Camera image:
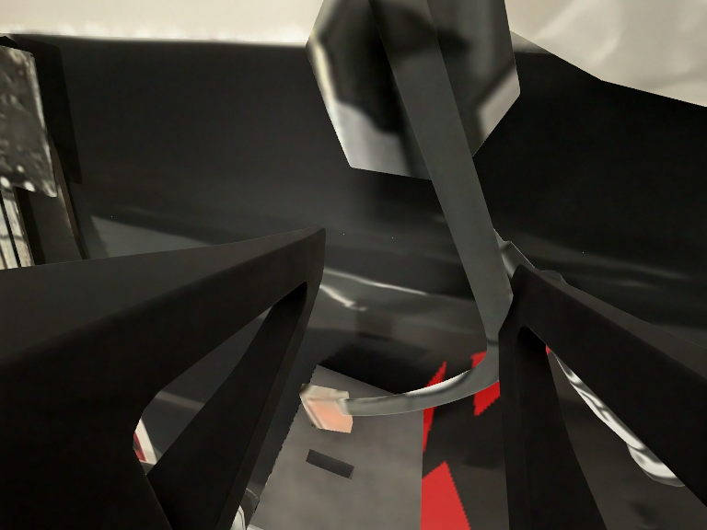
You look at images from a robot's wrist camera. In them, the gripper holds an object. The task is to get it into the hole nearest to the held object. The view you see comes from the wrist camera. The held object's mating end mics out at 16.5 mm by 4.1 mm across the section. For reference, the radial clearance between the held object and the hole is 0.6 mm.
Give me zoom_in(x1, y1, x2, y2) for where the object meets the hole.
zoom_in(210, 260, 470, 520)
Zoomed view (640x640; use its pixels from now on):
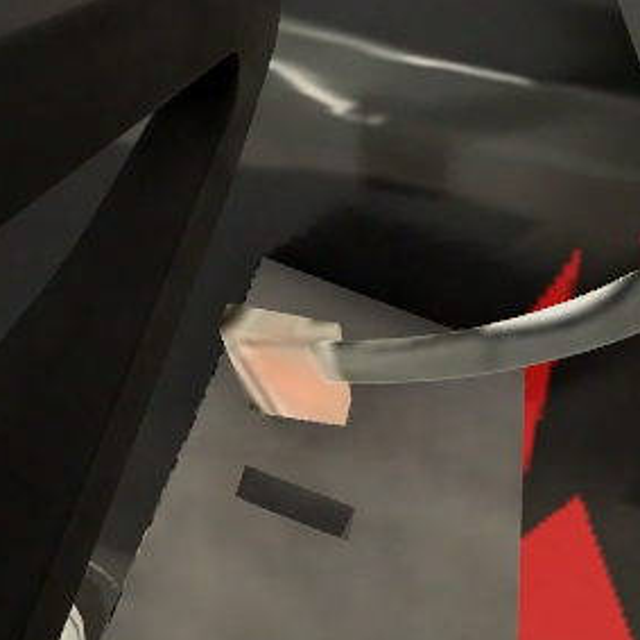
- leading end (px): [292, 408]
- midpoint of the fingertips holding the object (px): [500, 22]
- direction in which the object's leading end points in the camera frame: [-0.06, 0.82, 0.57]
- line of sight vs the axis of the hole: 34°
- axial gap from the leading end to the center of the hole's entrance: 13.4 mm
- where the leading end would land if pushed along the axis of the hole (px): [270, 463]
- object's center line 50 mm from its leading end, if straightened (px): [398, 145]
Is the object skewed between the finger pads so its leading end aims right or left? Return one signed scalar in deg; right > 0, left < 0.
2
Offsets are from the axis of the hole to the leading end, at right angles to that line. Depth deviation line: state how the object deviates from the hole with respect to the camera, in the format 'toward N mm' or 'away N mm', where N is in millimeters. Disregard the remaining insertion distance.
away 3.9 mm
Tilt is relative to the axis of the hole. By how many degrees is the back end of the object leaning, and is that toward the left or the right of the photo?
11°, toward the left.
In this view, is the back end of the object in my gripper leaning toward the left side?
Yes
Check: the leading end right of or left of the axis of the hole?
left
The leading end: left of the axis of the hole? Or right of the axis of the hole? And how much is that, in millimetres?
left, 5.8 mm
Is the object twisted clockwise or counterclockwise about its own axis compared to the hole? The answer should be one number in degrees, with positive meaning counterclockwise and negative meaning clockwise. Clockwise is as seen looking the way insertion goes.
1
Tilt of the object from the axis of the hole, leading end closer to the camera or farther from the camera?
farther
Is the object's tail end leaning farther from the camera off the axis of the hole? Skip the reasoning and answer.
no
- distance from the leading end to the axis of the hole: 7.0 mm
